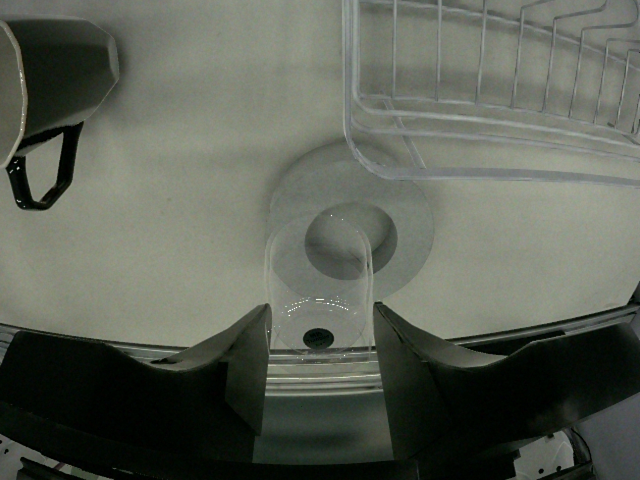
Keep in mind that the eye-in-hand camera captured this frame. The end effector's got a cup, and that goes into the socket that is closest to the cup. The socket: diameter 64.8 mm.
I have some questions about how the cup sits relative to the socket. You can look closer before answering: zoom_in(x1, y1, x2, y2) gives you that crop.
zoom_in(200, 130, 480, 410)
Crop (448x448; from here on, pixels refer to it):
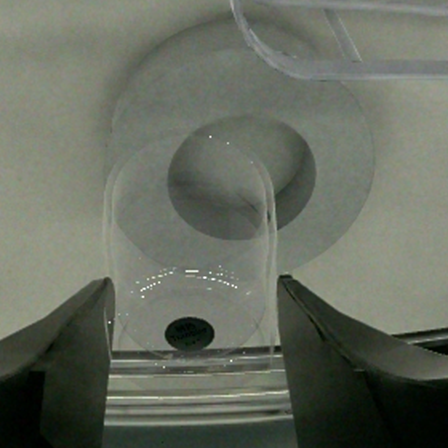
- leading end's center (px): (189, 205)
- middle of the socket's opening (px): (242, 182)
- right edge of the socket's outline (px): (316, 173)
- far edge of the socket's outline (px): (247, 239)
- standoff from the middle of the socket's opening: 0.0281 m
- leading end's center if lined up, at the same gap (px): (250, 222)
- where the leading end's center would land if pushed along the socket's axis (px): (187, 166)
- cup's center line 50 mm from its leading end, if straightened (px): (192, 302)
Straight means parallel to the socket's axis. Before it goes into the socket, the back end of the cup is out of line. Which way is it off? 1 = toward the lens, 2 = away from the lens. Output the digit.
1
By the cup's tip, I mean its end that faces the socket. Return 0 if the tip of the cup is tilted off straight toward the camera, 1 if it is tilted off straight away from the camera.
1
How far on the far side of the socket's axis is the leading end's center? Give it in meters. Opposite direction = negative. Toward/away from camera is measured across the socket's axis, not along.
-0.0113
